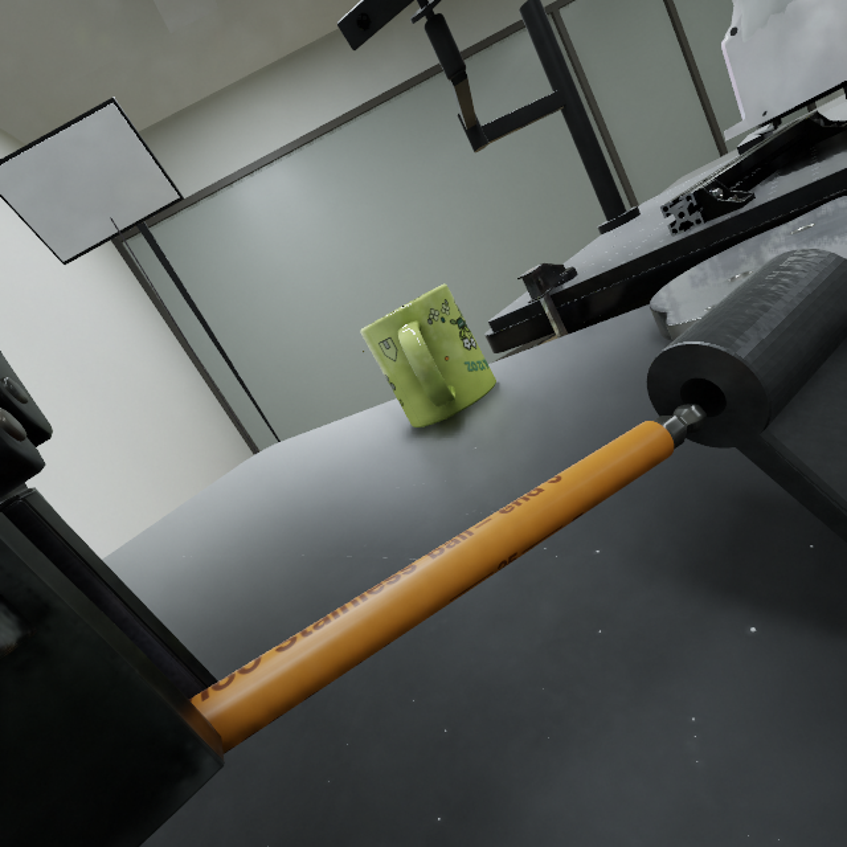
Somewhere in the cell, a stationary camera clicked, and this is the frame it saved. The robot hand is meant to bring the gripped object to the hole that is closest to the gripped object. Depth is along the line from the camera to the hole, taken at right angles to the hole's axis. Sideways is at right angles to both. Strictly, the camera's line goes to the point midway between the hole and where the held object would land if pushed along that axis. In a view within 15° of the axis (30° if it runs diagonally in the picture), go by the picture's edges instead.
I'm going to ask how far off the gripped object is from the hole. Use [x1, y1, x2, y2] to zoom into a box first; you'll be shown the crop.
[590, 340, 740, 490]
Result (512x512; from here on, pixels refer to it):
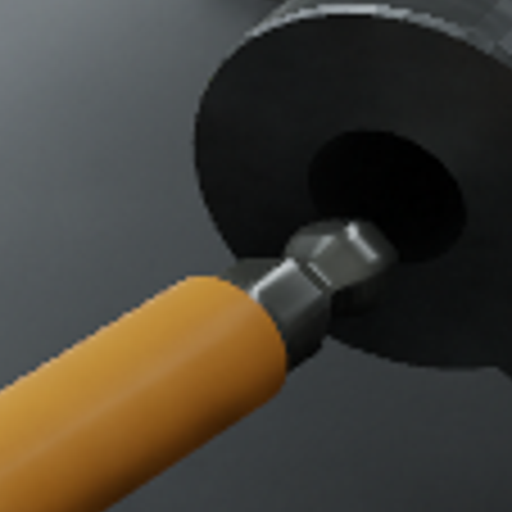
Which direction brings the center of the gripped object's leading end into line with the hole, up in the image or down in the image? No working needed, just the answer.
Up
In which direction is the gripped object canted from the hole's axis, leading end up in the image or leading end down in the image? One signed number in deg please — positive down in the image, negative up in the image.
8
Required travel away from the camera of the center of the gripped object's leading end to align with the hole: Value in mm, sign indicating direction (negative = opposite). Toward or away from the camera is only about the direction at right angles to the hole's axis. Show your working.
Leading end at [364, 251], hole at [384, 197]
Gap along the axis ≈ 2.5 mm
Pushed straight in, it lands at [387, 228]
Its miss has a component of 22.5 px farther from the camera
Scale that way ≈ 14.02 px/mm
Offset = 22.5 / 14.02 = 1.6 mm
Answer: -1.6
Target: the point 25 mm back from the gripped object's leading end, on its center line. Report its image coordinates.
[56, 449]
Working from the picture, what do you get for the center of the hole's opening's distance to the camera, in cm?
11.4 cm
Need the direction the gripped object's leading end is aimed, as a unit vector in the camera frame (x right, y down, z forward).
[0.83, -0.41, 0.38]
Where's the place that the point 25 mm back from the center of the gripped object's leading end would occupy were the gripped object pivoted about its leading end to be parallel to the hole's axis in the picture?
[106, 506]
